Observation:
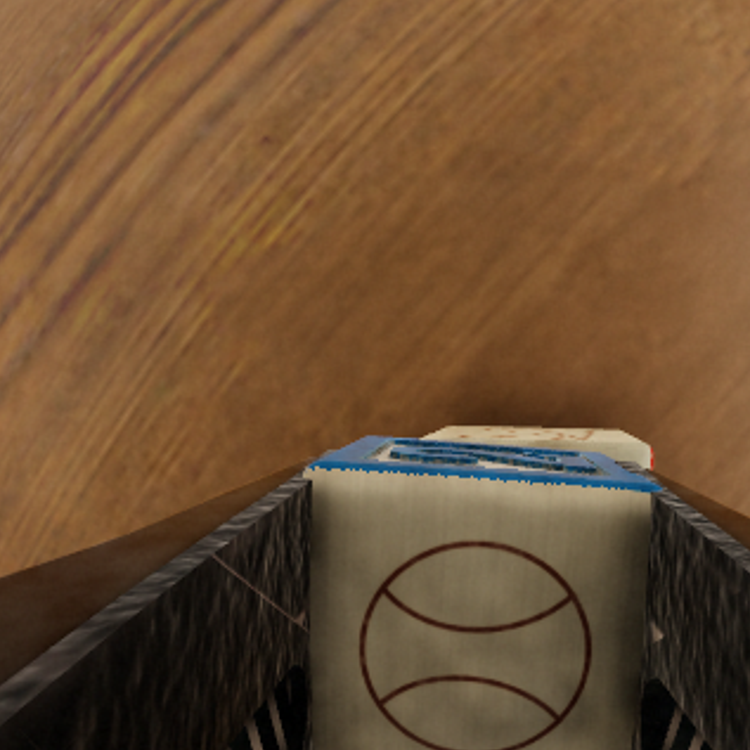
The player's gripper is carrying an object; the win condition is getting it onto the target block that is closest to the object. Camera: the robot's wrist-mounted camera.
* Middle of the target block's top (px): (530,560)
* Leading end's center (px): (475,565)
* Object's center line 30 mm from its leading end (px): (475,654)
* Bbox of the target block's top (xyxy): [411, 438, 655, 674]
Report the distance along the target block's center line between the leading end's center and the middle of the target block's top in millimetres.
Unclear from nearly end-on: probably 0 to 8 mm. A side view would settle it.
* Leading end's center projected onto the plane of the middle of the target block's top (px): (477,560)
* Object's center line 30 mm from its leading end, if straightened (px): (445,651)
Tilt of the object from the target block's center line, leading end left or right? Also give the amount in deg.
Left, 5 deg
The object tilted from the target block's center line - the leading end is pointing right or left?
Left
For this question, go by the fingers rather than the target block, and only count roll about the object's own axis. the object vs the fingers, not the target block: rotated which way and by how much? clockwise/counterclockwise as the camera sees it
clockwise, 2°
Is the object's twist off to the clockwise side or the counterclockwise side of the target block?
clockwise
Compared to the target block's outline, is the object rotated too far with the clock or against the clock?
with
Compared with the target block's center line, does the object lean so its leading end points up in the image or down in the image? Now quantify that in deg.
0 deg
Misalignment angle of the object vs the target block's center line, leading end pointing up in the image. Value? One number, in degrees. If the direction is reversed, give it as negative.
0
